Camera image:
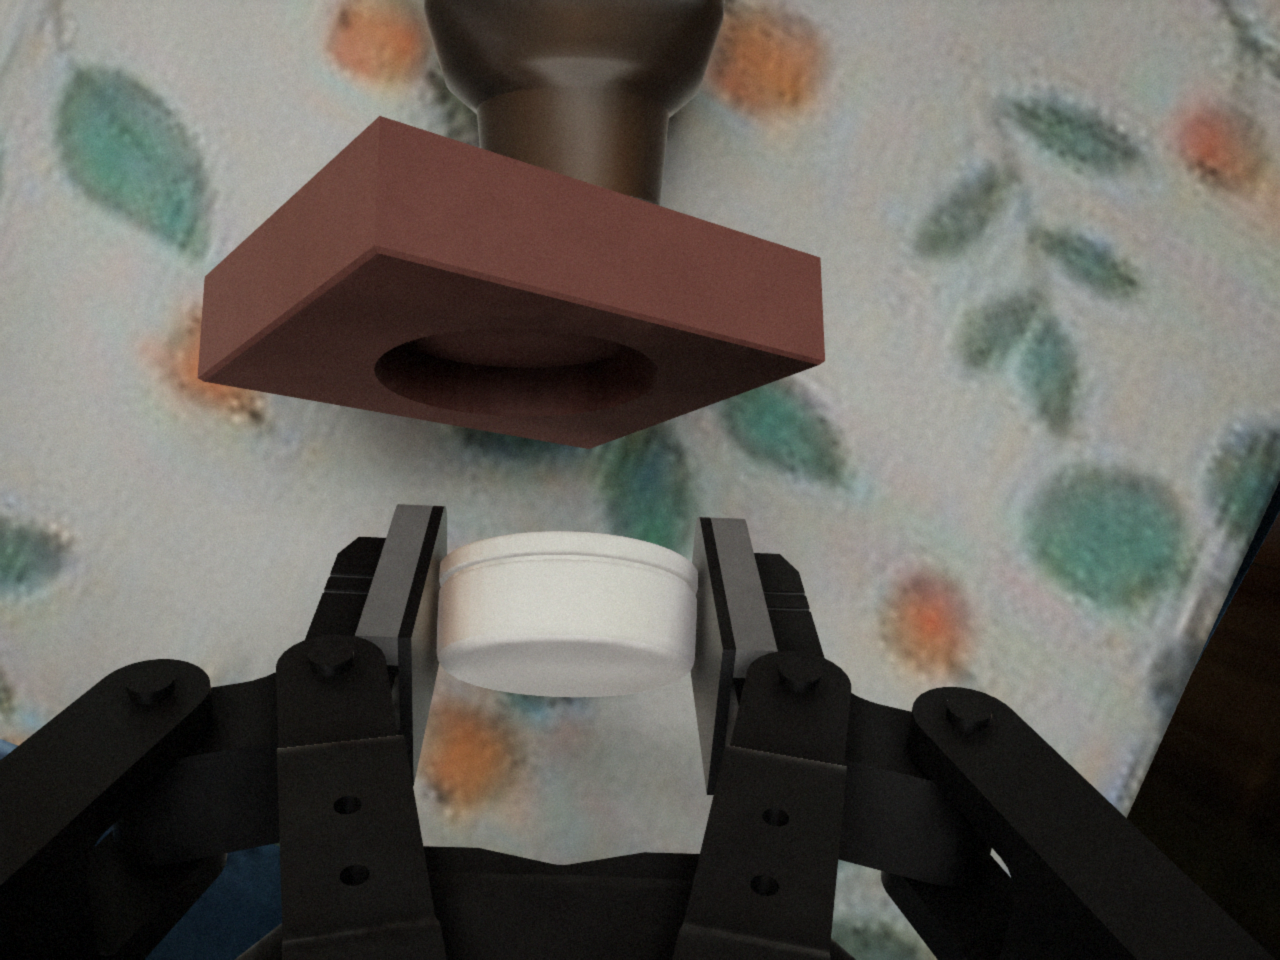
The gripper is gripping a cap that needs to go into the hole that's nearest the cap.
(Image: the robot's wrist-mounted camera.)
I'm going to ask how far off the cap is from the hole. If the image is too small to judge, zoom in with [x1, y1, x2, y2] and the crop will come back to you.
[240, 190, 990, 940]
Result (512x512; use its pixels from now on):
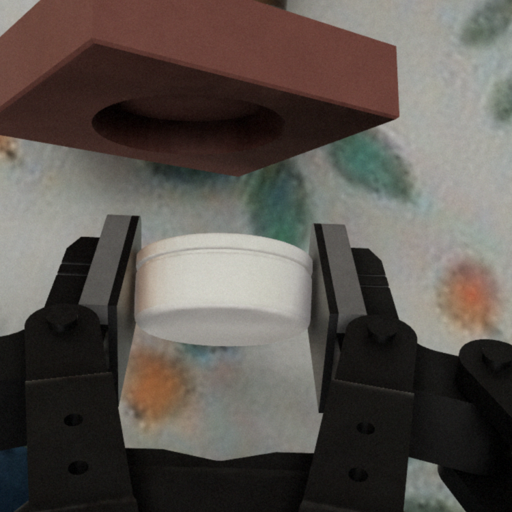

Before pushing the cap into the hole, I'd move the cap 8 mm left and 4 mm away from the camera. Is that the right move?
Not yet. Swing the cap's rear end 8.7 degrees away from the camera, pivoting on its leading end. Then make that move, and slide it straight in.

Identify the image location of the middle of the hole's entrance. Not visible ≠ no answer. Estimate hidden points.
(190, 127)

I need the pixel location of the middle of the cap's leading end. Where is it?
(224, 262)

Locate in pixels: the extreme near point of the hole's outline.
(188, 94)

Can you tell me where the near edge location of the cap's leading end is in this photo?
(227, 231)

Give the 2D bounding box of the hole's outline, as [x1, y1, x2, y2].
[91, 94, 286, 154]

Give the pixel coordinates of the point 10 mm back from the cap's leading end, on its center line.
(223, 308)

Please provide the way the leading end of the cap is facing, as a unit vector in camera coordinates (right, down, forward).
[0.01, -0.93, 0.38]

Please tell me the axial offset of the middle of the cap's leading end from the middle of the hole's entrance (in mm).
31 mm

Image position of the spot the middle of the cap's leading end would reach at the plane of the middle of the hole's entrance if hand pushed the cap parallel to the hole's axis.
(224, 122)

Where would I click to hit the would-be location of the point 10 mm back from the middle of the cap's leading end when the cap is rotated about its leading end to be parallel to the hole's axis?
(224, 309)
